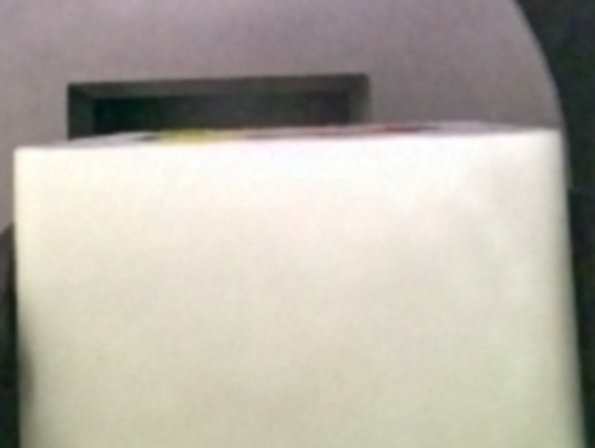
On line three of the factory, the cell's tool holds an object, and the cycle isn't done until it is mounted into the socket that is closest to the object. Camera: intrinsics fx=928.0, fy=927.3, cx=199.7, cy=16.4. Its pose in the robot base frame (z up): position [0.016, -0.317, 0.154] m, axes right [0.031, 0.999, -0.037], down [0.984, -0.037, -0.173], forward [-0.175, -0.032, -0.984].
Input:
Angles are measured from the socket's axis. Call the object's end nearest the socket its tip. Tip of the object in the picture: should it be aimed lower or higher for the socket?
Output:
lower
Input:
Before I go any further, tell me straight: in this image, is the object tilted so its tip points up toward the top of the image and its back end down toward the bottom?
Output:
Yes
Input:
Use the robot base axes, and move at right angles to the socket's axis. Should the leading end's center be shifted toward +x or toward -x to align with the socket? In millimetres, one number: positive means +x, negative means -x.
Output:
-6.5
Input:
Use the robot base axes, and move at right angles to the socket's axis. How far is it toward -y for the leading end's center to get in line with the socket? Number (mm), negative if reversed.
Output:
8.2
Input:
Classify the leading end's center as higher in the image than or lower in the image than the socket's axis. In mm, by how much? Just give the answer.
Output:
lower, 6.3 mm
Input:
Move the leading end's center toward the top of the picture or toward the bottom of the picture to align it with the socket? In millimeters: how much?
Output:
up, 6.3 mm
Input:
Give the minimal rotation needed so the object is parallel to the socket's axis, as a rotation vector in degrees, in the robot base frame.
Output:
[-5, -5, 0]
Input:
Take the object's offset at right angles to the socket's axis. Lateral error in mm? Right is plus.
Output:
8.4 mm
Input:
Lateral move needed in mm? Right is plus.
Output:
-8.4 mm
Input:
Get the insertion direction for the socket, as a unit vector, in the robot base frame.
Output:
[0.00, 0.00, -1.00]
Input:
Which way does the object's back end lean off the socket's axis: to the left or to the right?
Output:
left
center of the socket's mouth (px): x=220, y=168
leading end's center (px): x=299, y=227
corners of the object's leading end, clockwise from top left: x=122, y=133, x=473, y=120, x=486, y=327, x=129, y=331
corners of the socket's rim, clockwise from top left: x=67, y=83, x=369, y=72, x=381, y=257, x=68, y=266
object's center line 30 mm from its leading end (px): x=294, y=285
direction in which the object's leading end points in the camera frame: [0.12, 0.09, 0.99]
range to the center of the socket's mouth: 11.7 cm
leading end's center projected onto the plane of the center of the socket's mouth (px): x=289, y=220
